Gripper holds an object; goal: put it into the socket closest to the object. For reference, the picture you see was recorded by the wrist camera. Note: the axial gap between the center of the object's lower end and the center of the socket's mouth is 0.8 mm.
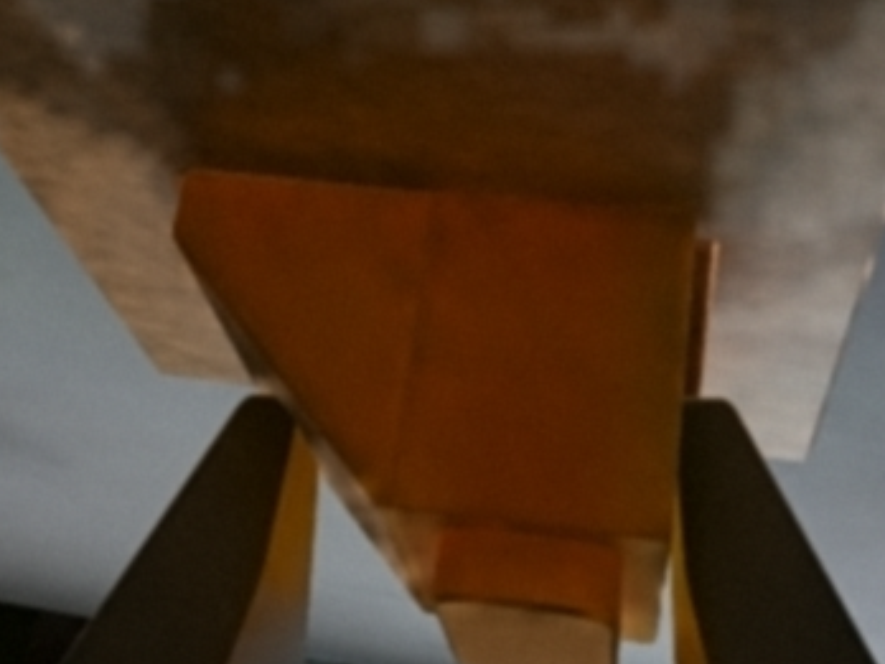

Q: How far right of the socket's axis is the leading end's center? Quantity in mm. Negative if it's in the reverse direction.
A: -0.6

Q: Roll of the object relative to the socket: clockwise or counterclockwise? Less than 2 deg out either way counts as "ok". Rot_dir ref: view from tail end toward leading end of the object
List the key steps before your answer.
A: Across its leading end, its midline runs from (230, 258) to (685, 306)
Matched to the socket, that would run from (231, 259) to (686, 305)
So it's rolled about 1° clockwise
So: ok

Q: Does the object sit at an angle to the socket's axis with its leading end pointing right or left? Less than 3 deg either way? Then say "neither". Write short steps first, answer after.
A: Leading end at (453, 282)
20 mm back along its center line: (411, 581)
If it were straight, that would be at (403, 579)
The difference has a component of 7.6 px right
At about 15.85 px/mm, that's 7.6 / 15.85 = 0.5 mm
Its tail end leans asin(0.5 / 20) = 1° that way, so its leading end points left
So: neither

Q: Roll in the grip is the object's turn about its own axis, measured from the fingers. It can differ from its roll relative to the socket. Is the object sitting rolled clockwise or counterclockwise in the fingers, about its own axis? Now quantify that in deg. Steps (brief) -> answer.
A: Across its leading end, its midline runs from (230, 258) to (685, 306)
Square in the fingers, that would run from (230, 258) to (685, 306)
So it's rolled about 0°
So: 0 deg

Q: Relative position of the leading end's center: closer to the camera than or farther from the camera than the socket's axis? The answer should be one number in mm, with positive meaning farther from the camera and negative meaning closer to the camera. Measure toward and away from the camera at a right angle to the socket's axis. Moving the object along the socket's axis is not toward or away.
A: -7.1

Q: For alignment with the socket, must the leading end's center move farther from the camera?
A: yes

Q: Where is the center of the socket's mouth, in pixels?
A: (458, 306)

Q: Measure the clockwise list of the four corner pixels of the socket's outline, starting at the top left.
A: (165, 174), (719, 238), (698, 414), (265, 355)

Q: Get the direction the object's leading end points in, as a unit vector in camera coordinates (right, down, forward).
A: [0.14, -0.85, 0.50]

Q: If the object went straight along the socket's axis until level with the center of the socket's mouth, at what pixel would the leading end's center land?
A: (455, 270)
